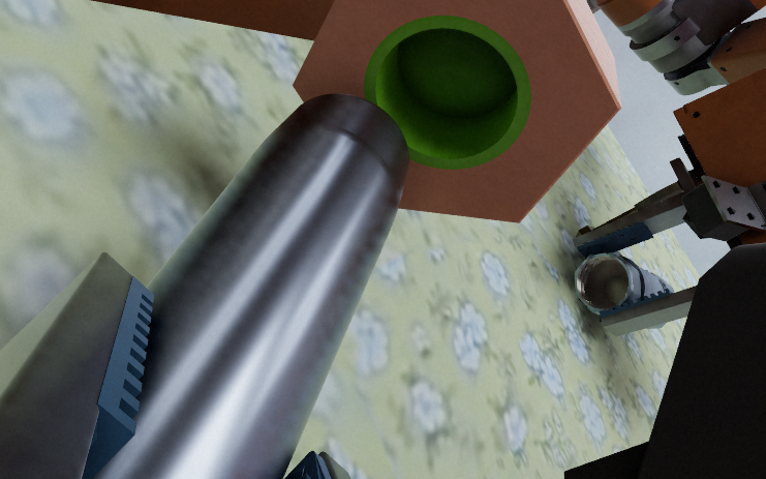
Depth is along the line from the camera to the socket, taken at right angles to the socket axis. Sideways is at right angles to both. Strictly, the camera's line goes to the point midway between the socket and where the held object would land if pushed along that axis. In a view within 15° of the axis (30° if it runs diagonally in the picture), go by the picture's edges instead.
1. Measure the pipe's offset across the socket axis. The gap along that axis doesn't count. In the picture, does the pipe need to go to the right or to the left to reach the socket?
It needs to go to the right.
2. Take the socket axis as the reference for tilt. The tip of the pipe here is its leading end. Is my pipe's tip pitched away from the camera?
No.
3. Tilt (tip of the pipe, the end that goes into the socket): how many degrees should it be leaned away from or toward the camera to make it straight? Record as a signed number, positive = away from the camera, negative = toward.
6°
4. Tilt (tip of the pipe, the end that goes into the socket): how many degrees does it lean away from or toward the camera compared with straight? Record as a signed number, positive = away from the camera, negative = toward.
-6°
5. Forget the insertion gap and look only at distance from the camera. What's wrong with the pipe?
Too far from the camera.
